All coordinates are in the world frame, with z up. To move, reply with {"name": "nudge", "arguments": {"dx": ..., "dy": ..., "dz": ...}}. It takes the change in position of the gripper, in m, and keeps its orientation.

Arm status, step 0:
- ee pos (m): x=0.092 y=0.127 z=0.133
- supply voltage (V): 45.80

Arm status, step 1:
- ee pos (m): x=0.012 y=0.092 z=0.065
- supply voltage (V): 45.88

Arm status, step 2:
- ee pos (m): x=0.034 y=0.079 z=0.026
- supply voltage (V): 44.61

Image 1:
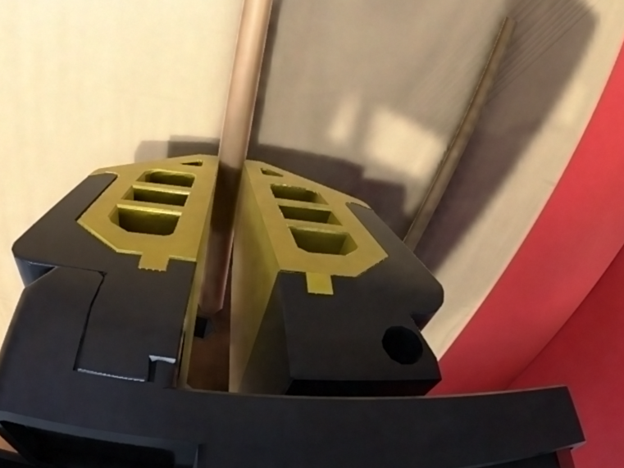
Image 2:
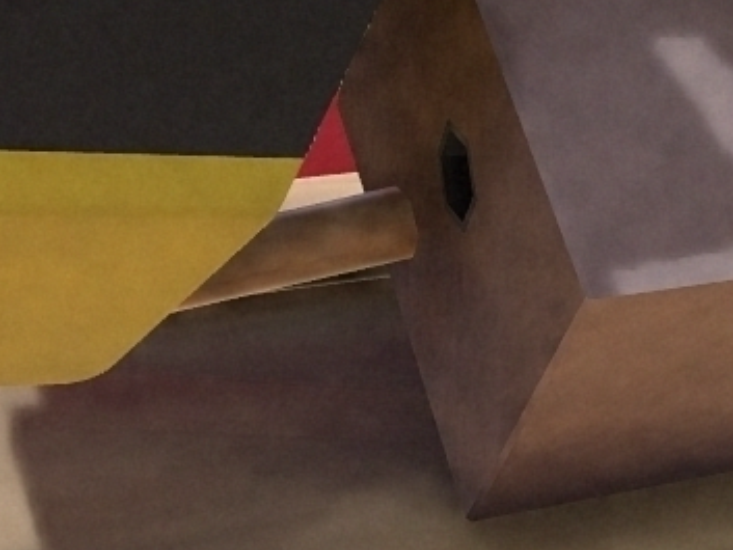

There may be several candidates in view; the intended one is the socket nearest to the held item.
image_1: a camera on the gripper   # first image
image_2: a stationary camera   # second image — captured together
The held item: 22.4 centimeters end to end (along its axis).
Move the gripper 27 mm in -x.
{"name": "nudge", "arguments": {"dx": -0.027, "dy": 0.000, "dz": 0.000}}

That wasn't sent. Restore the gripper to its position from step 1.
{"name": "nudge", "arguments": {"dx": -0.022, "dy": 0.013, "dz": 0.039}}

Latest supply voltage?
44.61 V
